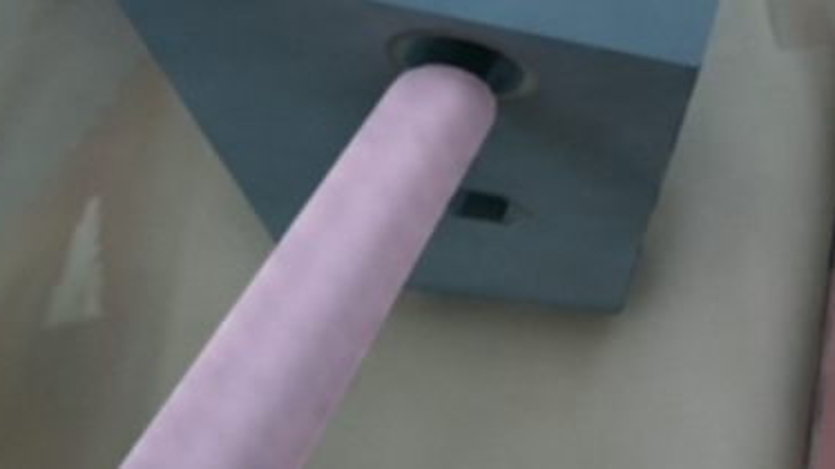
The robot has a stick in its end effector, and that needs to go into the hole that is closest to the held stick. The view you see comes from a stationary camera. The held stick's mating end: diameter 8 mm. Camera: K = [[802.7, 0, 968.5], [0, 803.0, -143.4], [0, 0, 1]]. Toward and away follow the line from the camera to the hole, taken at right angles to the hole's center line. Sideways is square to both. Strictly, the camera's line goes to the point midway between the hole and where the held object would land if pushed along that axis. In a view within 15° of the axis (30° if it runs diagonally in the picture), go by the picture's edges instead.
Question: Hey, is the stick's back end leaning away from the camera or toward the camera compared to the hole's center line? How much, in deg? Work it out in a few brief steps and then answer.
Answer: If it were straight, the stick would be seen about 67° from end-on
It's seen about 59° from end-on
Its back end leans 67 - 59 = 8° toward the camera, so its leading end points away from the camera
=> toward, 8°
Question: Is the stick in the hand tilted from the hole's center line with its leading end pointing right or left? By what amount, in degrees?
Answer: right, 5°
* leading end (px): (454, 86)
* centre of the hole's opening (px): (464, 66)
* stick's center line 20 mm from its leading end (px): (289, 347)
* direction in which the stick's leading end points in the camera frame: [0.01, -0.60, 0.80]
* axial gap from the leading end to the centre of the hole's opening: 1.6 mm
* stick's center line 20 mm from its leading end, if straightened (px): (312, 364)
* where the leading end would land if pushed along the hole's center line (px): (463, 68)
